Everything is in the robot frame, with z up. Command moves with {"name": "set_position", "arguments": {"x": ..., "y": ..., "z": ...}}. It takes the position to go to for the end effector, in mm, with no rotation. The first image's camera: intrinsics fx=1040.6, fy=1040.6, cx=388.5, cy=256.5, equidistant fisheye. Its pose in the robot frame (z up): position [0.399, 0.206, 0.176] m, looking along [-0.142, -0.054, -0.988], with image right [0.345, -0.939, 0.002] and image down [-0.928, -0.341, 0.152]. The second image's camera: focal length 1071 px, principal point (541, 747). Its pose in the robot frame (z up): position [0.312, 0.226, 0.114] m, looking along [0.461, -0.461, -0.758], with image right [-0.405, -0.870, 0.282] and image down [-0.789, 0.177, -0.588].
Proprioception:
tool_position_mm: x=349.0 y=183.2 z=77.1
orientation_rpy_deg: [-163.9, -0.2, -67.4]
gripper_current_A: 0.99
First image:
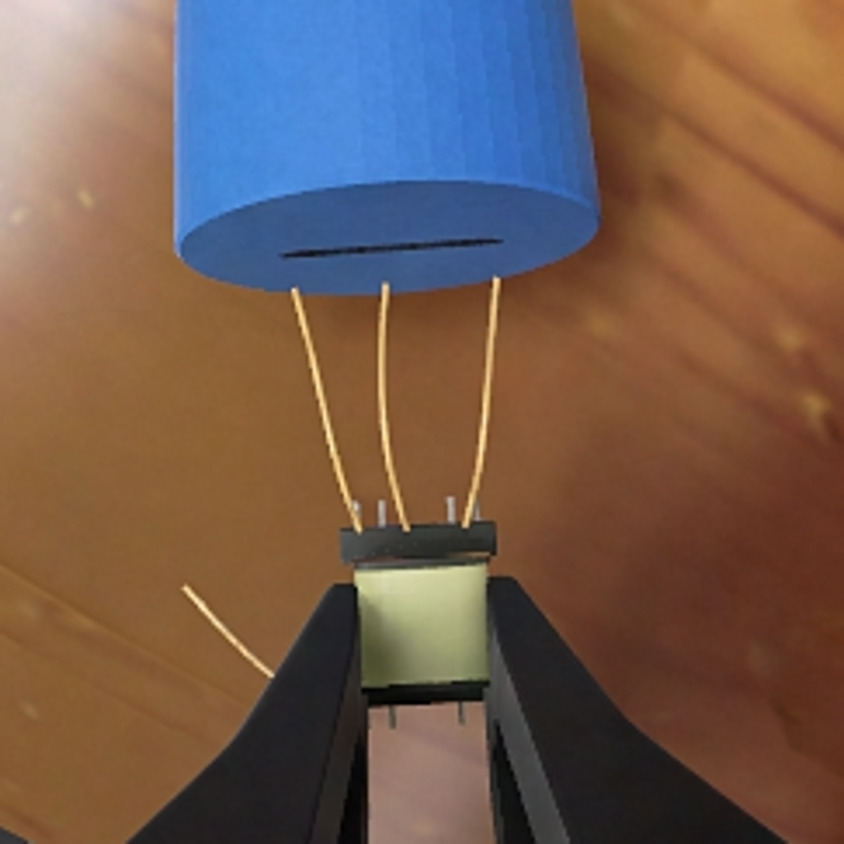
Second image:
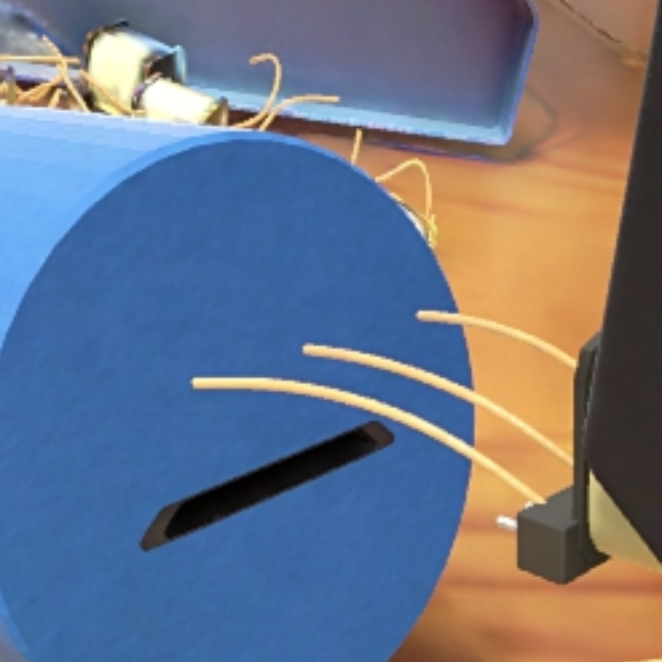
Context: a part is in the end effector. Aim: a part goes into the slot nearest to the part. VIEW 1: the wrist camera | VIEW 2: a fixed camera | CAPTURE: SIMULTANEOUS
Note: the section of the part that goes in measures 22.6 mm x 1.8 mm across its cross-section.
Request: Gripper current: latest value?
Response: 0.99 A
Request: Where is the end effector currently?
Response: x=349.0 y=183.2 z=77.1
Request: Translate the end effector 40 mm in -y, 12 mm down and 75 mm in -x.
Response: {"name": "set_position", "arguments": {"x": 274.0, "y": 143.2, "z": 65.1}}
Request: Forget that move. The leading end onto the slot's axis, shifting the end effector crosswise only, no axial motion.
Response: {"name": "set_position", "arguments": {"x": 344.4, "y": 181.8, "z": 65.9}}
